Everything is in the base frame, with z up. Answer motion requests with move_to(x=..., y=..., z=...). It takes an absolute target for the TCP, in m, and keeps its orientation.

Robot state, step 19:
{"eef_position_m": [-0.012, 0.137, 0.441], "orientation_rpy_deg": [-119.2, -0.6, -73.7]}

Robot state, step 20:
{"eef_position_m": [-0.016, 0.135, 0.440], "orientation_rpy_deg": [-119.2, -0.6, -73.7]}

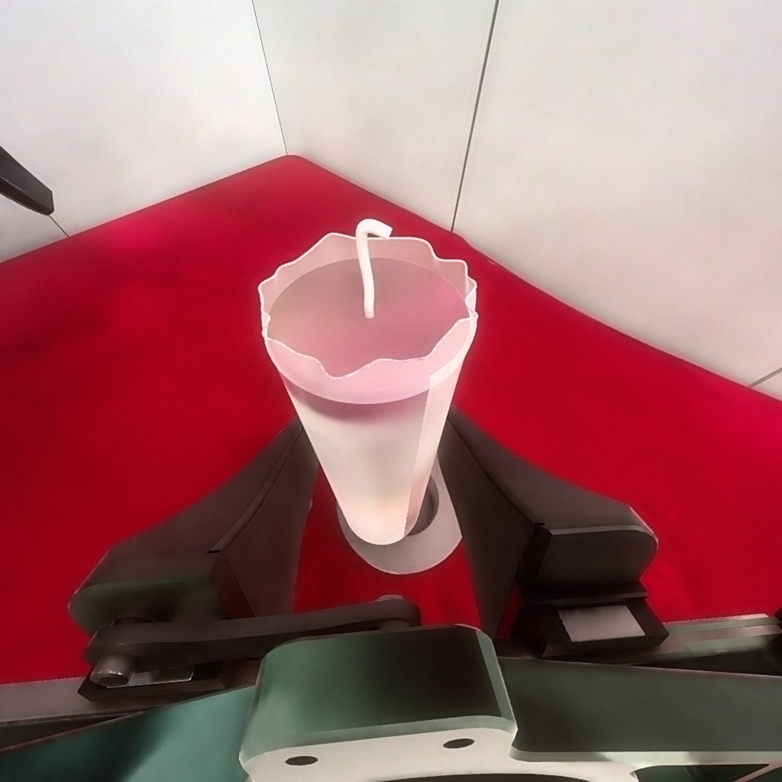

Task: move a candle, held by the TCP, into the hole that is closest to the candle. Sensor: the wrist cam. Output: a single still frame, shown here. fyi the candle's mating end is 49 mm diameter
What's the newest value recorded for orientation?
[-119.2, -0.6, -73.7]
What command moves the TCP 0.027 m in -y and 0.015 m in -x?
move_to(x=-0.031, y=0.108, z=0.440)
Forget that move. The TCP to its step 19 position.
move_to(x=-0.012, y=0.137, z=0.441)
